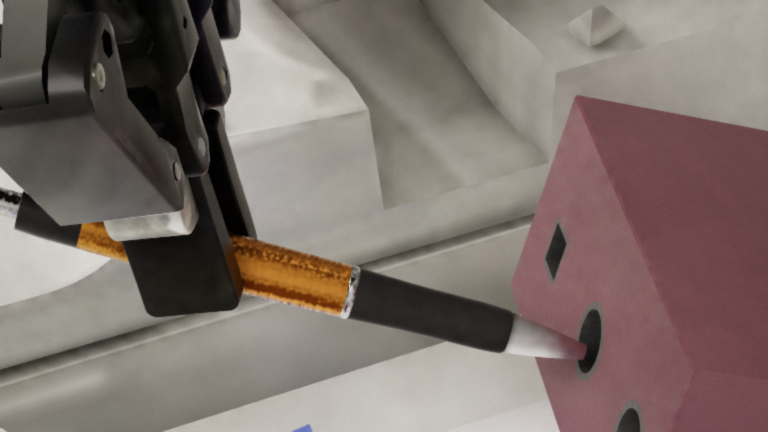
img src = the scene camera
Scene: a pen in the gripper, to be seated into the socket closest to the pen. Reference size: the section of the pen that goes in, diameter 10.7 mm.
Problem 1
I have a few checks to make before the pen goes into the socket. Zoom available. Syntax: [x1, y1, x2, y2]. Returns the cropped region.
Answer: [380, 152, 660, 432]
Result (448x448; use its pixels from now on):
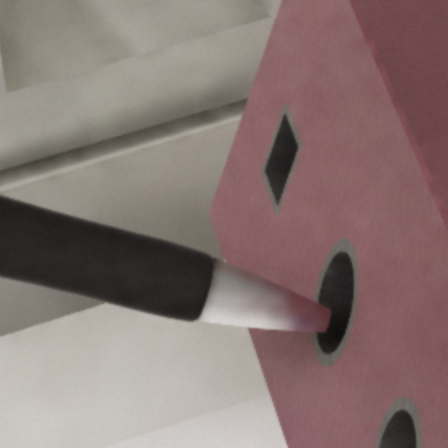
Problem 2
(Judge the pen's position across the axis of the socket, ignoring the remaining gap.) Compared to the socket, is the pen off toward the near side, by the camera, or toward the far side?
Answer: Toward the near side, 9 mm.
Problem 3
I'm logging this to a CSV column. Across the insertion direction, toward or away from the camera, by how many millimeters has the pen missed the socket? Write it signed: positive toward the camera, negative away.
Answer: 9
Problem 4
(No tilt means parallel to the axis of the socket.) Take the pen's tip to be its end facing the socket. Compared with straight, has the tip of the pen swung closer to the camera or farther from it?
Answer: closer
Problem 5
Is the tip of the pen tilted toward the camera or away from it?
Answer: toward
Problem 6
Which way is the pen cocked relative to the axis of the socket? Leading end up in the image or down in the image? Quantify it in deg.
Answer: down, 5.2 degrees
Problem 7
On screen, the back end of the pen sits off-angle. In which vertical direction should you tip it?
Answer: Down
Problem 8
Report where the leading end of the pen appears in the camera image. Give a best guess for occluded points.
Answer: [327, 320]
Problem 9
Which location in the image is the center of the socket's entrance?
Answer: [335, 302]
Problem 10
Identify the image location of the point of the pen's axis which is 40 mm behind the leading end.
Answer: [55, 250]
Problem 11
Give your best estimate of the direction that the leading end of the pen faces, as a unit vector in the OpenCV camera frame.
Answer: [0.96, 0.25, 0.09]
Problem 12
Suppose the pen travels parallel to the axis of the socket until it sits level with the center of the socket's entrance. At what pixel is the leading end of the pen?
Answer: [352, 324]
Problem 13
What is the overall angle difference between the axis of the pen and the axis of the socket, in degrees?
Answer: 10.3 degrees
